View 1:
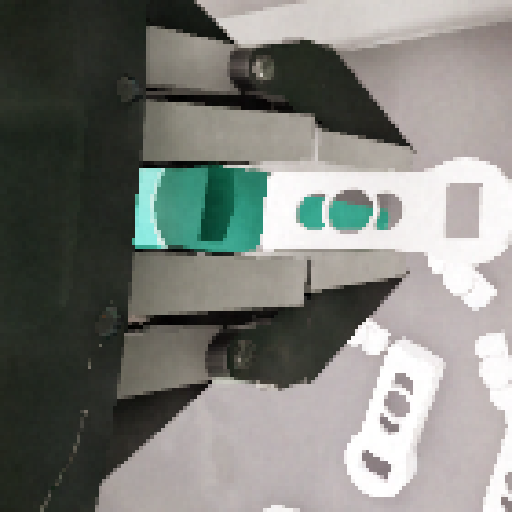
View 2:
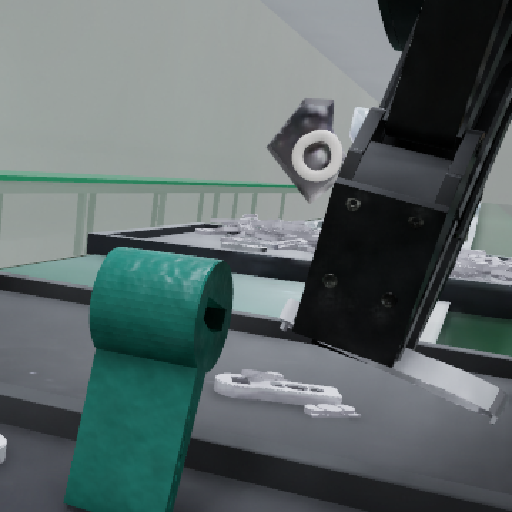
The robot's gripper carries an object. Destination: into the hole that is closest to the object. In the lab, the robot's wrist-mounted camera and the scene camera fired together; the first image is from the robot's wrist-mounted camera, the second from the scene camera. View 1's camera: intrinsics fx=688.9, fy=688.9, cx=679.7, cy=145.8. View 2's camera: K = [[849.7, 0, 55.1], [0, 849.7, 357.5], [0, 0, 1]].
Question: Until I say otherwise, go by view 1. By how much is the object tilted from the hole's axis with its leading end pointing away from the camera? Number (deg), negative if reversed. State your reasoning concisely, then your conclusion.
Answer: Leading end at (274, 212)
50 mm back along its center line: (485, 212)
If it were straight, that would be at (460, 213)
The difference has a component of 31.3 px further from the camera
At about 2.47 px/mm, that's 31.3 / 2.47 = 12.7 mm
Its tail end leans asin(12.7 / 50) = 15° that way, so its leading end points nearer to the camera
Answer: -15
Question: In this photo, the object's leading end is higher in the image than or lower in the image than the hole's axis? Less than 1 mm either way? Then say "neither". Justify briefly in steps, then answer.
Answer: Leading end at (274, 212), hole at (219, 203)
Gap along the axis ≈ 20.7 mm
Pushed straight in, it lands at (205, 212)
Its miss has a component of 9.0 px toward the bottom of the picture
Scale that way ≈ 4.08 px/mm
Offset = 9.0 / 4.08 = 2.2 mm
Answer: lower
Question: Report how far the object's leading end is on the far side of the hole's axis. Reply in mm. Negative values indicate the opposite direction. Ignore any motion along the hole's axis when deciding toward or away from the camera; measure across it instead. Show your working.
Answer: View 1: leading end at (274, 212), hole at (219, 203)
View 2: leading end at (286, 316), hole at (214, 317)
Let g be the gap along the axis, d the offset away from view 1's camera, and s the offset downward in view 1
s ≈ 2.2 mm
In view 1 it looks 10.8 mm out along the axis: 0.65 g + 0.76 d - 0.01 s = 10.8
In view 2 it looks 19.2 mm out along the axis: 0.95 g - 0.02 d - 0.3 s = 19.2
Solving: g = 20.8 mm, d = -3.6 mm
Answer: -3.6
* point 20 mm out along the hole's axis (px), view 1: (284, 203)
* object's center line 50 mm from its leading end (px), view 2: (469, 396)
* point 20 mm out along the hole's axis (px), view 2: (283, 329)
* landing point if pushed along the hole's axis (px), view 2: (214, 304)
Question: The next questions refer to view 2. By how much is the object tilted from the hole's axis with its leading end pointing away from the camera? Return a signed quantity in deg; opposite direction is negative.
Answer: 1
